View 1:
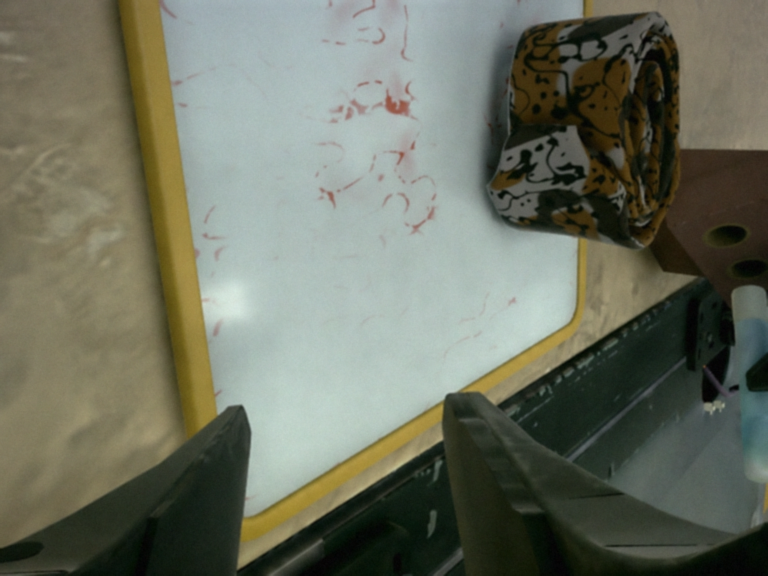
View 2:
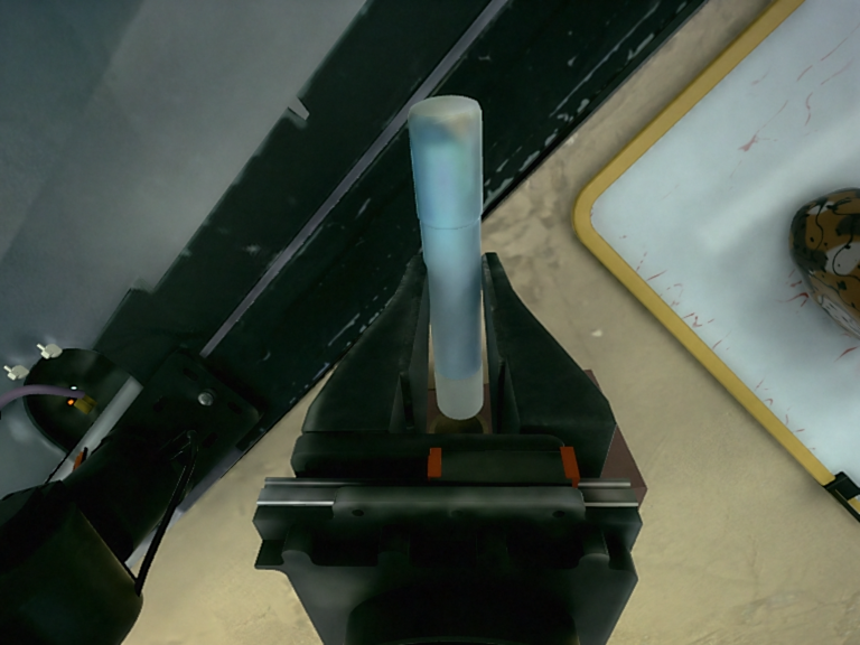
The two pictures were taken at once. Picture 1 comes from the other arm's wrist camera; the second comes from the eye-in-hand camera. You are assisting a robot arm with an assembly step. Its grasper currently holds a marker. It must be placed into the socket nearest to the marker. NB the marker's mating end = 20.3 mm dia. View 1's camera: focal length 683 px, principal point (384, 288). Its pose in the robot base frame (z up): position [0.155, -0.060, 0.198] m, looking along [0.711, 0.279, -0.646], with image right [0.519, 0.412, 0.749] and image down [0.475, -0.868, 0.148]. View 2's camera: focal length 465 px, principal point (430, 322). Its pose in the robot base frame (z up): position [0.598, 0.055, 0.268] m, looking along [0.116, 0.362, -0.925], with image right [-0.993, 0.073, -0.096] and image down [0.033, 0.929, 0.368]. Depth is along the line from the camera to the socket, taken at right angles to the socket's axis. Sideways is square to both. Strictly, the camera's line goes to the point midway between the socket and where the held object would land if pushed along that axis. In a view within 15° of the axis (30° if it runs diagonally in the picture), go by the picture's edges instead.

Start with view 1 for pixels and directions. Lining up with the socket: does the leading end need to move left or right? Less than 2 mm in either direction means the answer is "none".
Right

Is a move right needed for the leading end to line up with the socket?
Yes

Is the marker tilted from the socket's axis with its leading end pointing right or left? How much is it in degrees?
Right, 4 degrees

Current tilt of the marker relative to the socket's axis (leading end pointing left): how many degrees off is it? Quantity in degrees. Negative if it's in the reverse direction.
-4

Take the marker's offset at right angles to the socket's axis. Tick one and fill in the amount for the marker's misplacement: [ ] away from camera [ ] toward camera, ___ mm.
Toward camera, 1.8 mm

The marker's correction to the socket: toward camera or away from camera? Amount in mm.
Away from camera, 1.8 mm.
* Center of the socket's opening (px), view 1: (748, 268)
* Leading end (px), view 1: (748, 291)
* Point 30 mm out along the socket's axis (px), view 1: (755, 307)
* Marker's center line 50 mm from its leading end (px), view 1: (754, 359)
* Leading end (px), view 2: (460, 403)
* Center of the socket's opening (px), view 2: (458, 431)
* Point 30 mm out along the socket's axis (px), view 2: (454, 391)
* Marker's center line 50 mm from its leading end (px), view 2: (455, 316)
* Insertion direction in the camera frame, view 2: [0.10, 0.73, 0.67]
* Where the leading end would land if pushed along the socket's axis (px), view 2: (462, 427)
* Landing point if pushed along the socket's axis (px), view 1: (744, 268)
